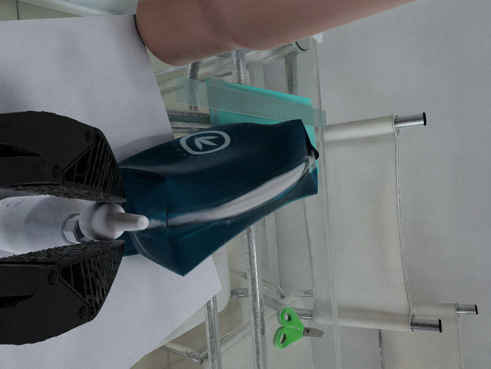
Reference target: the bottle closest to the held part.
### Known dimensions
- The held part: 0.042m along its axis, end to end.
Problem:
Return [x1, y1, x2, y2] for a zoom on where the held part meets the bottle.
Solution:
[30, 170, 150, 290]
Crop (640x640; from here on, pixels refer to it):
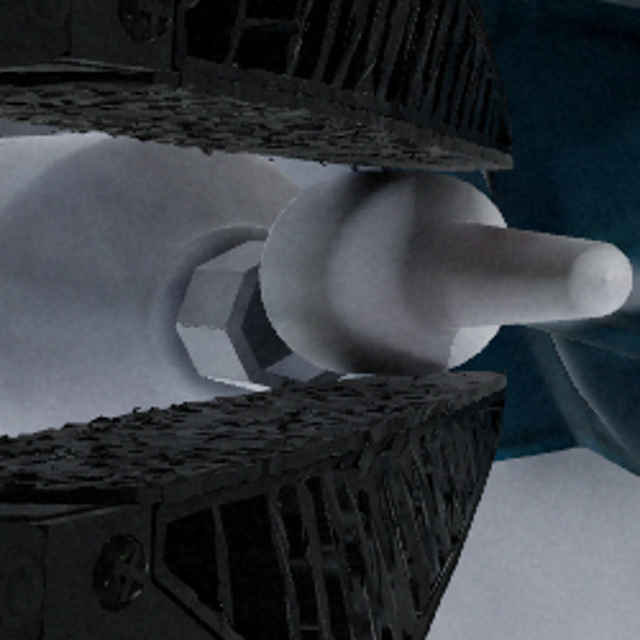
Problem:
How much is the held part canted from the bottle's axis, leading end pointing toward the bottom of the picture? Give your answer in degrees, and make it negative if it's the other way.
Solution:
1
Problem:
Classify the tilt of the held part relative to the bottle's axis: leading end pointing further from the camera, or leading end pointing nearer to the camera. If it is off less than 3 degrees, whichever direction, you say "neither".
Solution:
neither
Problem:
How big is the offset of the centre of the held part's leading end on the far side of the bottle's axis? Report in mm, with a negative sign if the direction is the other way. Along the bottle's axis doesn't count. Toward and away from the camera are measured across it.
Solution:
3
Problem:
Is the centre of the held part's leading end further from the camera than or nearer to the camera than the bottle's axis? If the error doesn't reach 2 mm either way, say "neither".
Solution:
further
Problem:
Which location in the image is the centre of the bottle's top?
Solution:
(302, 320)
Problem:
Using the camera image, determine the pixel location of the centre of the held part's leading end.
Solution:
(354, 271)
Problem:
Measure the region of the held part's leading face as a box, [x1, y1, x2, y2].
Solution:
[254, 171, 447, 372]
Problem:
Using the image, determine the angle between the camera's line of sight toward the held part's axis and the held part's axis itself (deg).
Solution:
27 degrees
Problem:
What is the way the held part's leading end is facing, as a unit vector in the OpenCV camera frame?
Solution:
[-0.75, 0.05, 0.66]
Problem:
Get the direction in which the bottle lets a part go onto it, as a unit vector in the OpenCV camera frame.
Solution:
[-0.74, 0.04, 0.67]
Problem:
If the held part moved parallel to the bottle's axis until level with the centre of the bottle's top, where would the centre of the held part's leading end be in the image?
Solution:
(337, 270)
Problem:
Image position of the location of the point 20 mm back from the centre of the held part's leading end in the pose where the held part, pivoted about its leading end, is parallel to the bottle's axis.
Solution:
(461, 276)
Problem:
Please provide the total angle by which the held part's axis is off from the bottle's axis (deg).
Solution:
1 degree
